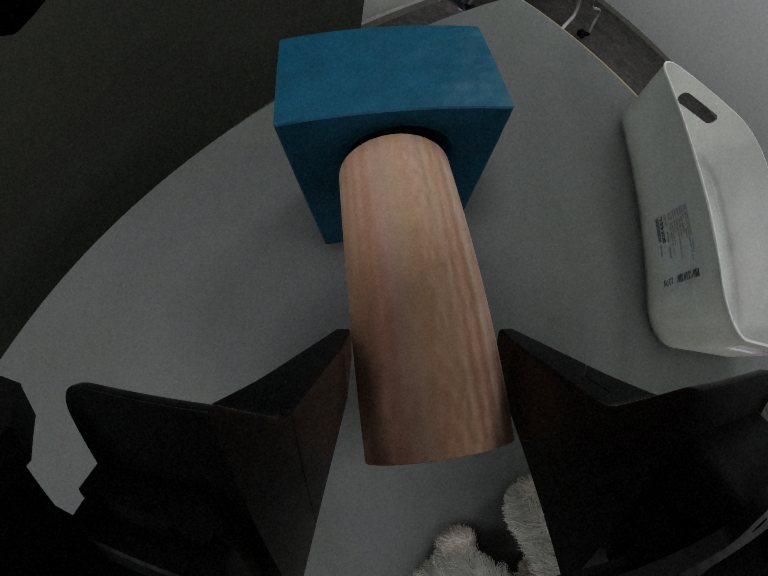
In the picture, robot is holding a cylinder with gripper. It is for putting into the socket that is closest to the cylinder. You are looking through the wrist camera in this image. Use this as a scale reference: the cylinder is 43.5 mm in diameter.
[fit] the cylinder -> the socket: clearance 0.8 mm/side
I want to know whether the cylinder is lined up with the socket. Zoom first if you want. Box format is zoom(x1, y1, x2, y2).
zoom(190, 70, 660, 540)
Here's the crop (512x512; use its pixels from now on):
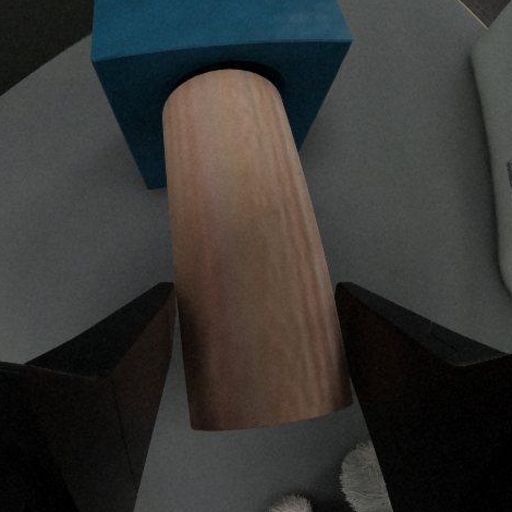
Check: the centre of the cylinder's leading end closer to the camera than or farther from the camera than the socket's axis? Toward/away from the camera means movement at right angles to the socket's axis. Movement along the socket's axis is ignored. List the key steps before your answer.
Leading end at (222, 113), socket at (227, 97)
Gap along the axis ≈ 7.9 mm
Pushed straight in, it lands at (219, 95)
Its miss has a component of 3.5 px closer to the camera
Scale that way ≈ 1.43 px/mm
Offset = 3.5 / 1.43 = 2.4 mm
=> closer
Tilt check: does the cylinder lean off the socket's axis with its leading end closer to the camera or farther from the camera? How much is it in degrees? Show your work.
If it were straight, the cylinder would be seen about 59° from end-on
It's seen about 49° from end-on
Its rear end leans 59 - 49 = 10° closer to the camera, so its leading end points farther from the camera
=> farther, 10°
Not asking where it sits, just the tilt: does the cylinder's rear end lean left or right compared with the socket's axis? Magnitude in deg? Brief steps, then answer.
Leading end at (222, 113)
50 mm back along its center line: (245, 239)
If it were straight, that would be at (242, 248)
The difference has a component of 3.8 px right
At about 3.23 px/mm, that's 3.8 / 3.23 = 1.2 mm
Its rear end leans asin(1.2 / 50) = 1° that way, so its leading end points left
=> right, 1°
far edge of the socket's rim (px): (231, 125)
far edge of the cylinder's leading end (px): (228, 147)
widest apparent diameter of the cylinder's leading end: 120 px
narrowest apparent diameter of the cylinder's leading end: 78 px
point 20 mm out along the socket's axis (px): (235, 144)
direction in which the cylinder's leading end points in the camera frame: [-0.12, -0.91, 0.40]
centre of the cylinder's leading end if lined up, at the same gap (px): (230, 115)
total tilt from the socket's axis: 11°
